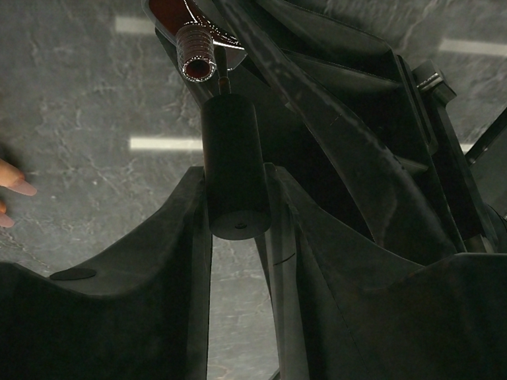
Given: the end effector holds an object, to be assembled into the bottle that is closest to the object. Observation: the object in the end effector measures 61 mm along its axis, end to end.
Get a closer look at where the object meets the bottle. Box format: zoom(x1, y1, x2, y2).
zoom(140, 0, 300, 160)
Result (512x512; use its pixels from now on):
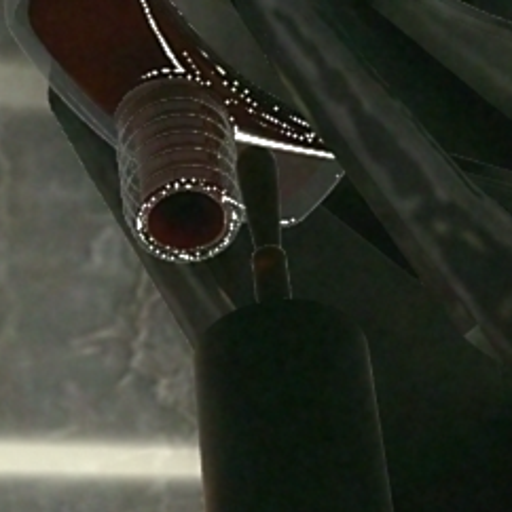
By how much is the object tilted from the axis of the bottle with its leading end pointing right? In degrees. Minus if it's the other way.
1
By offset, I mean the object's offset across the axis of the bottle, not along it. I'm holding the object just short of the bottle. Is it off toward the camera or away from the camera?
It's off toward the camera.
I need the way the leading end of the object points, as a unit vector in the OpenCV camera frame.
[-0.11, -0.84, 0.54]
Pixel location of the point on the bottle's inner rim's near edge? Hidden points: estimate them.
[182, 192]
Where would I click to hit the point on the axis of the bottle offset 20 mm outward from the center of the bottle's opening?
[201, 375]
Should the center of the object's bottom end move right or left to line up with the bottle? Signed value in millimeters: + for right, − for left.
-7
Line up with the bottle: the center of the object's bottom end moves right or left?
left
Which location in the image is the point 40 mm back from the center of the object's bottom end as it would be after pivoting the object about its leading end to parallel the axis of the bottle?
[301, 492]
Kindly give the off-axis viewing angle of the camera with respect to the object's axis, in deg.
42 degrees
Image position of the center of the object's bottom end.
[255, 156]
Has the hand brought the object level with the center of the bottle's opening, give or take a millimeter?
yes
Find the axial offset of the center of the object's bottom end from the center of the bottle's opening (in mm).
0 mm
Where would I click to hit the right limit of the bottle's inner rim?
[224, 217]
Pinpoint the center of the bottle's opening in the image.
[186, 221]
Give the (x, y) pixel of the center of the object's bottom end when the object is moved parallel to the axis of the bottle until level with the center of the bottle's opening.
[254, 153]
